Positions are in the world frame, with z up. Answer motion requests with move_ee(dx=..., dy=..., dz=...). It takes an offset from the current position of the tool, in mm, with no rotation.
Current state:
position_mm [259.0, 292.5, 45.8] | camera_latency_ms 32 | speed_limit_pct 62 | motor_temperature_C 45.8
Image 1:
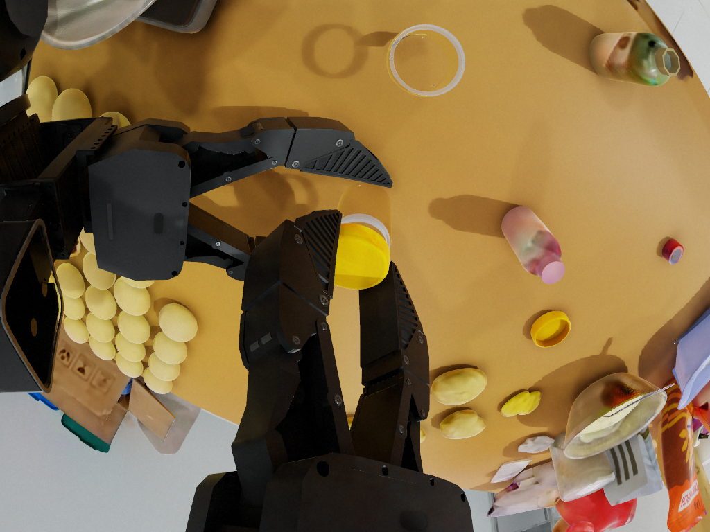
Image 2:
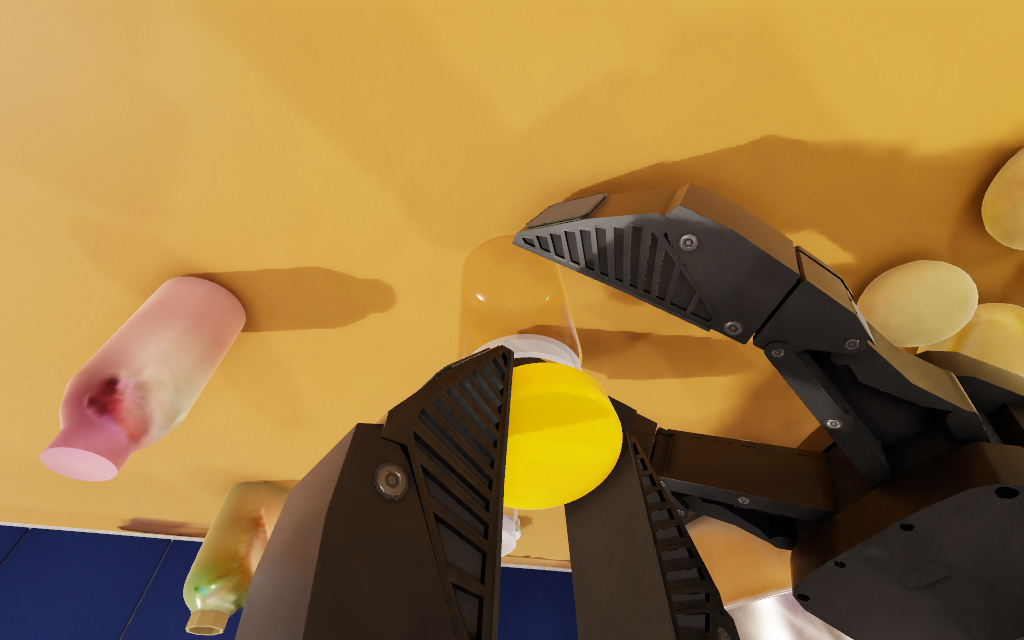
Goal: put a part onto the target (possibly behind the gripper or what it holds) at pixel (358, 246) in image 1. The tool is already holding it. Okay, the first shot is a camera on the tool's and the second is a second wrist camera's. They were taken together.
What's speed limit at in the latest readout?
62%
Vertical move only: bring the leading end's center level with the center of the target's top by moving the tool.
move_ee(dx=0.0, dy=0.0, dz=-9.1)
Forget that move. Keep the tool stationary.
move_ee(dx=0.0, dy=0.0, dz=0.0)
